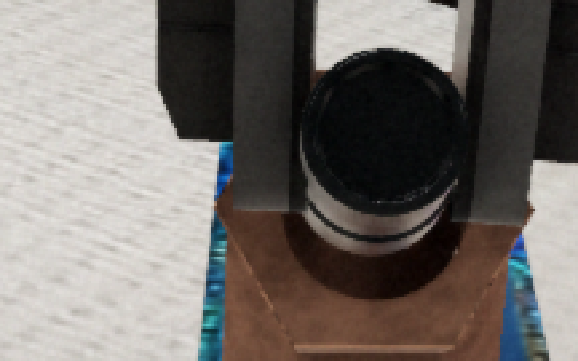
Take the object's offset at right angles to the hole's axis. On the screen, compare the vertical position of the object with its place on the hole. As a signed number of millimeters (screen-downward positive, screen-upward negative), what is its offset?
-2.5 mm
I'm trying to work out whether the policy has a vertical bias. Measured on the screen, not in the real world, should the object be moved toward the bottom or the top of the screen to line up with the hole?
Bottom
